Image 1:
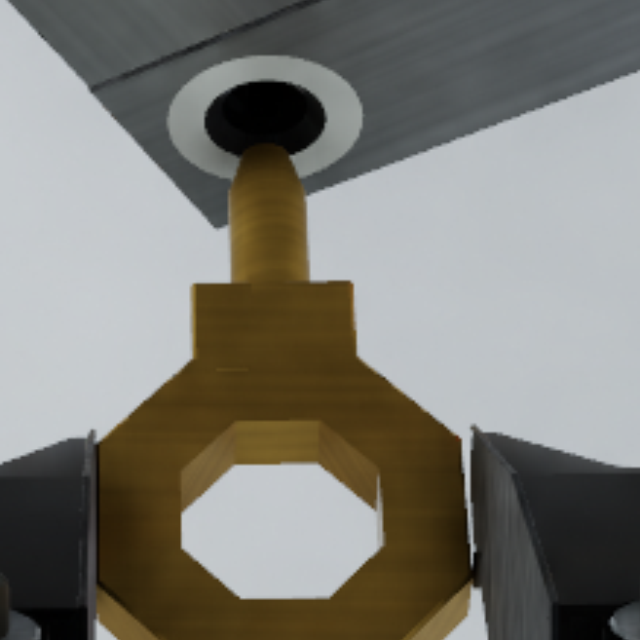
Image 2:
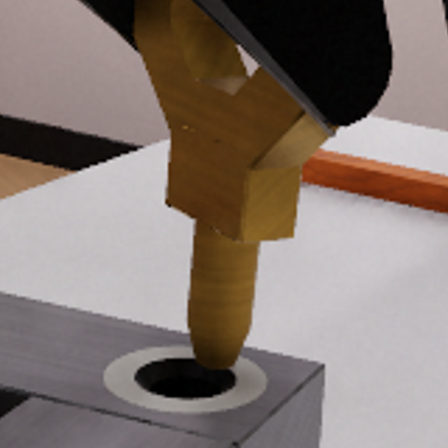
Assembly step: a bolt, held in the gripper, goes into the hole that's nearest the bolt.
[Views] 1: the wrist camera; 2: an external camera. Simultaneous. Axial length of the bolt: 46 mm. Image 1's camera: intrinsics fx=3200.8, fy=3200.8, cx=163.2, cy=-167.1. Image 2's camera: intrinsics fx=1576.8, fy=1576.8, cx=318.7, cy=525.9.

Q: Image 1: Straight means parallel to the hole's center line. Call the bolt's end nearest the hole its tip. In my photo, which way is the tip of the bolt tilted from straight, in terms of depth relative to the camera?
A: Toward the camera

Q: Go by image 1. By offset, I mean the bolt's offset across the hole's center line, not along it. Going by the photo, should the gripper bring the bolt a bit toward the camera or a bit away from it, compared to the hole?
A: A bit toward the camera, 3.3 mm.
